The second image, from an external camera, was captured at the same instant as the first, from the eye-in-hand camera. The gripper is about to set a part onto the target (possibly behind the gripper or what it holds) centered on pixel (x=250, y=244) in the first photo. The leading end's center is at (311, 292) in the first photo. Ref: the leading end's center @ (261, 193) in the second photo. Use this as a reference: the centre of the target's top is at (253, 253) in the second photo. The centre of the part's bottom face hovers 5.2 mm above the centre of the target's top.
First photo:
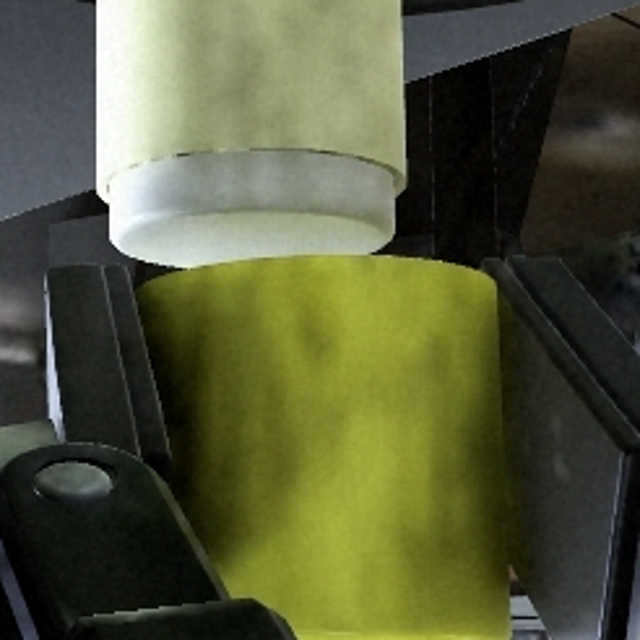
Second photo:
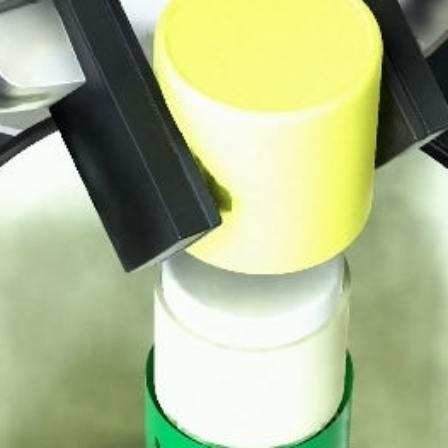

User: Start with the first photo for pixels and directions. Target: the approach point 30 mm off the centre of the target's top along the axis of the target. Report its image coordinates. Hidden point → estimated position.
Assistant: (254, 589)

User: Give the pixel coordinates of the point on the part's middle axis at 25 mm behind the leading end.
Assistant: (321, 590)

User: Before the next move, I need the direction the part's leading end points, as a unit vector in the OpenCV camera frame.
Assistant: [0.01, -0.98, 0.20]

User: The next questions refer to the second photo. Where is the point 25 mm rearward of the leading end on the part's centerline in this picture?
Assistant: (267, 62)

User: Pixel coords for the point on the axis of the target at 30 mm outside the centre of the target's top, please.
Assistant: (256, 99)

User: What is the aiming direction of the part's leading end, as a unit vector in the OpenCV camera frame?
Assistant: [-0.07, 0.68, 0.73]

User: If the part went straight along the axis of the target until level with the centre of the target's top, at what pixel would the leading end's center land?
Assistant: (261, 218)

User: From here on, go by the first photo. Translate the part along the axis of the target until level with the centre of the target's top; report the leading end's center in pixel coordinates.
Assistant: (310, 232)

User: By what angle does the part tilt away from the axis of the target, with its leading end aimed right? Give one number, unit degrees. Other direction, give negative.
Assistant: -0.8

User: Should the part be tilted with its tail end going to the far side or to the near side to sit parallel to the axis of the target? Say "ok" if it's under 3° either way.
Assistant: ok

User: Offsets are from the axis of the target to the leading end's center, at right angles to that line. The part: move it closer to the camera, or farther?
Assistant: Farther

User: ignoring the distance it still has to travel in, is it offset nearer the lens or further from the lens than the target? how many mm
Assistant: nearer the lens, 4 mm
